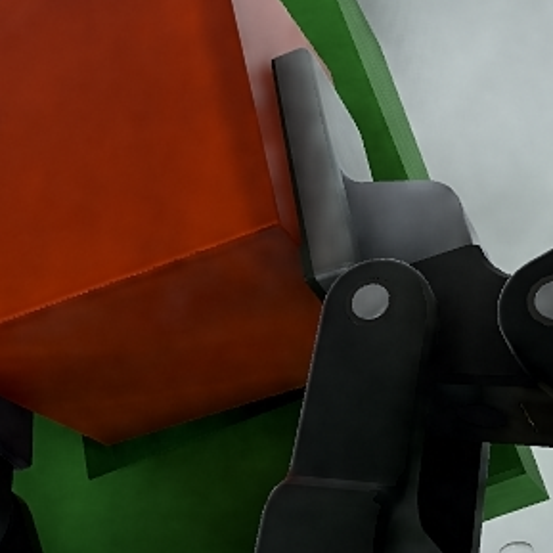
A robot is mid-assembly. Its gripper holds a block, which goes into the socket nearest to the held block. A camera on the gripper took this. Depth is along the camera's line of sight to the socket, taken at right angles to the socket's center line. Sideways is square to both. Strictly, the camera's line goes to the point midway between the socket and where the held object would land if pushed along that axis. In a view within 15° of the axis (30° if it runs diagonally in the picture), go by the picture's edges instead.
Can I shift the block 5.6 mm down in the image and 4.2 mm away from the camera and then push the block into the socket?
No. Turn the block 4° counterclockwise, as seen from its back end. Then make that move, and push it straight in.

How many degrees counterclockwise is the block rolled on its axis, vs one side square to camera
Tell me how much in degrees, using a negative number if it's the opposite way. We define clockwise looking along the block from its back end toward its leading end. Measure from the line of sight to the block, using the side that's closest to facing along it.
-34

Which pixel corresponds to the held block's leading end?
(223, 252)

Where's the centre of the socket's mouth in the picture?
(198, 274)

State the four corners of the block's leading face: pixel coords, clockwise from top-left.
(79, 172), (331, 72), (409, 355), (107, 447)

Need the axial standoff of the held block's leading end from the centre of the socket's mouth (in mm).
4.7 mm

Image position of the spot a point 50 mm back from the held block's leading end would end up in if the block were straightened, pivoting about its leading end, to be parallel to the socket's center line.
(64, 104)
